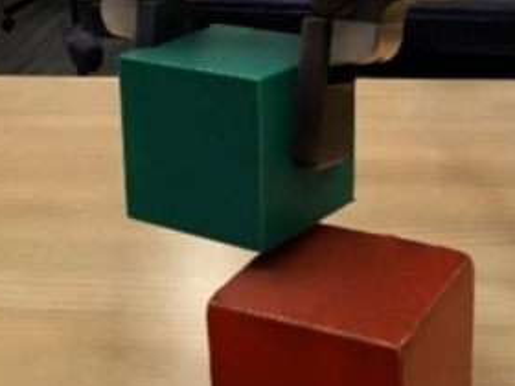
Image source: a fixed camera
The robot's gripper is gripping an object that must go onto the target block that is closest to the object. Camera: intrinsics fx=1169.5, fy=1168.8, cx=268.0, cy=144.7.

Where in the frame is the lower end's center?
(243, 210)
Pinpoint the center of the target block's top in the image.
(343, 274)
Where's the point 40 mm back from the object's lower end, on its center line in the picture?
(241, 66)
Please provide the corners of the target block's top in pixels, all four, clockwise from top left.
(202, 299), (297, 216), (476, 250), (402, 347)
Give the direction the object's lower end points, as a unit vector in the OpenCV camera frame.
[0.01, 0.95, 0.31]
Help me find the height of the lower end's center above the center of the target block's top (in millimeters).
3 mm
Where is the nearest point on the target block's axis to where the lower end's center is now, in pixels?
(343, 263)
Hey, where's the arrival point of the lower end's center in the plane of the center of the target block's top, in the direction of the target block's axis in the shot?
(243, 220)
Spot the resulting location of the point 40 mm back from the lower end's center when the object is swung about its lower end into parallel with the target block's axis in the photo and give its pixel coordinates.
(236, 69)
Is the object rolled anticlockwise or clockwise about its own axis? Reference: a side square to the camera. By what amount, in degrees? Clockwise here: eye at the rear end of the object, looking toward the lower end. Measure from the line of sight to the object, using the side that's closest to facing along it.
Clockwise, 35°
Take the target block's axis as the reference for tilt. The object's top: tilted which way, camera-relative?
Away from the camera.
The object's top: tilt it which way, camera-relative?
Toward the camera.
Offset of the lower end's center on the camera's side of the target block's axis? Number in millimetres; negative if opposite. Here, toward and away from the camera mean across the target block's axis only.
-32
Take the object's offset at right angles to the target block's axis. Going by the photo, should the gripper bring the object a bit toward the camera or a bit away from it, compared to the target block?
A bit toward the camera, 32 mm.
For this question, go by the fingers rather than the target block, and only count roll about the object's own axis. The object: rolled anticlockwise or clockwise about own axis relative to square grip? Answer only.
Clockwise
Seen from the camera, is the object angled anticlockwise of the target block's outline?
No
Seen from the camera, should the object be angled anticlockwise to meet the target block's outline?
Yes
